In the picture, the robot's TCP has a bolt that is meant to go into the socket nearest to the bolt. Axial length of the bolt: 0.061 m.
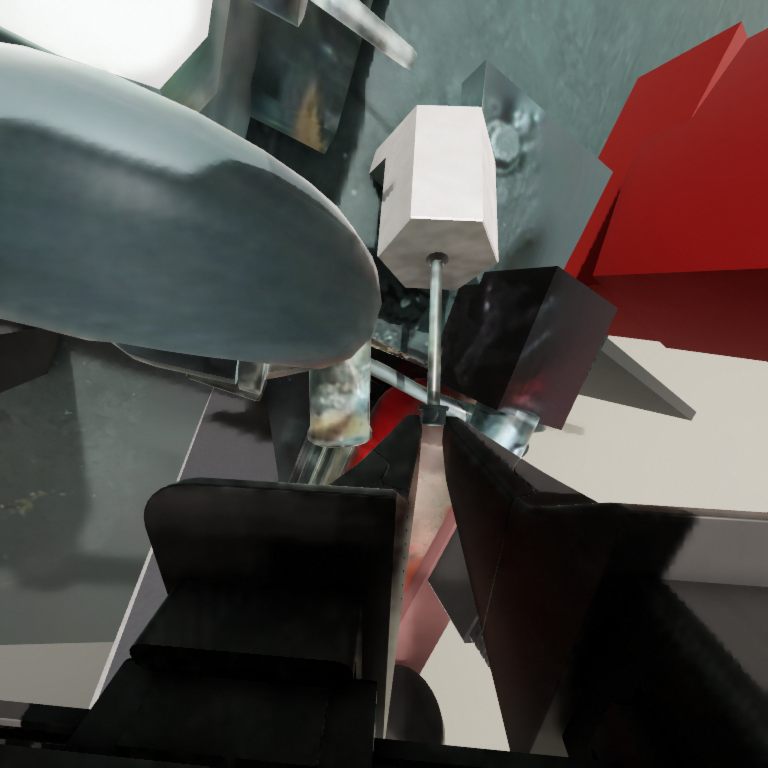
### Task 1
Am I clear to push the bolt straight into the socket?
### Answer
Not yet. Swing the bolt's back end 4.2° toward the camera, pivoting on its leading end. Then slide it straight in.
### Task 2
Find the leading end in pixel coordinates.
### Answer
(436, 262)
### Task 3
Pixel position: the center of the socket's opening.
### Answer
(437, 259)
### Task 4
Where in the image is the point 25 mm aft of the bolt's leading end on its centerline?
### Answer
(435, 325)
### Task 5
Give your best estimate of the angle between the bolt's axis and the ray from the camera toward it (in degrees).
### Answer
57.2
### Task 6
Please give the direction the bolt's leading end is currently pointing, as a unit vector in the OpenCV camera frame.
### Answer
[0.05, -0.98, 0.19]
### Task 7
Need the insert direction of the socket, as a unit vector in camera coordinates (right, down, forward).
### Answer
[0.07, -0.96, 0.26]
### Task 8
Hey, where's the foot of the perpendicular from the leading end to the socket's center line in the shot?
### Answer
(437, 262)
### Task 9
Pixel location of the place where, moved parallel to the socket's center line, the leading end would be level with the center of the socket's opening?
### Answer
(436, 259)
